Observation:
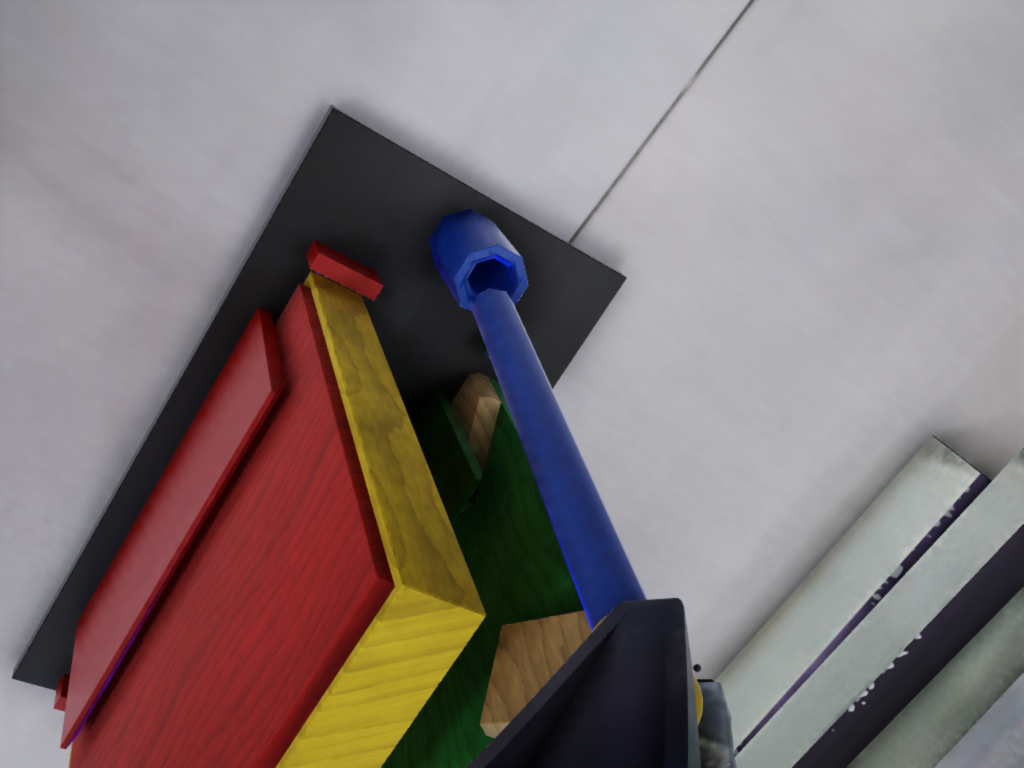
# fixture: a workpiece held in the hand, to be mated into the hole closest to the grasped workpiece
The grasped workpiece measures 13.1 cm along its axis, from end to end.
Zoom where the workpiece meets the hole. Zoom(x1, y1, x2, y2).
zoom(390, 230, 540, 380)
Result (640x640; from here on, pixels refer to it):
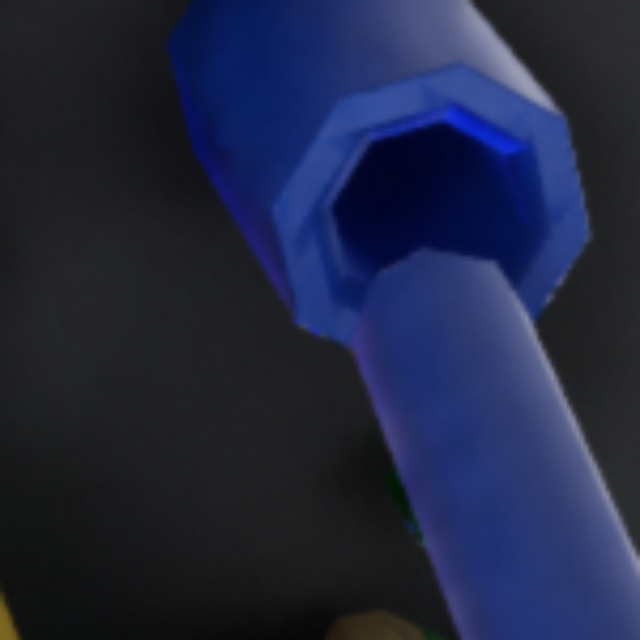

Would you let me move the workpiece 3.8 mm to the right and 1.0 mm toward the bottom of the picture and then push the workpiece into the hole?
No. Tilt the workpiece's tail end 4 degrees to the right and 4 degrees toward the top of the picture, pivoting on its leading end. Then make that move, and push it straight in.
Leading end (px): (429, 306)
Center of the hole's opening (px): (432, 223)
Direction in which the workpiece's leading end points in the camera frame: [-0.19, -0.49, 0.85]
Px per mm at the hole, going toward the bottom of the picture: 16.3
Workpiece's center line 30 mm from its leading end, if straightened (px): (580, 530)
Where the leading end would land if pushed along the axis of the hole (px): (367, 213)
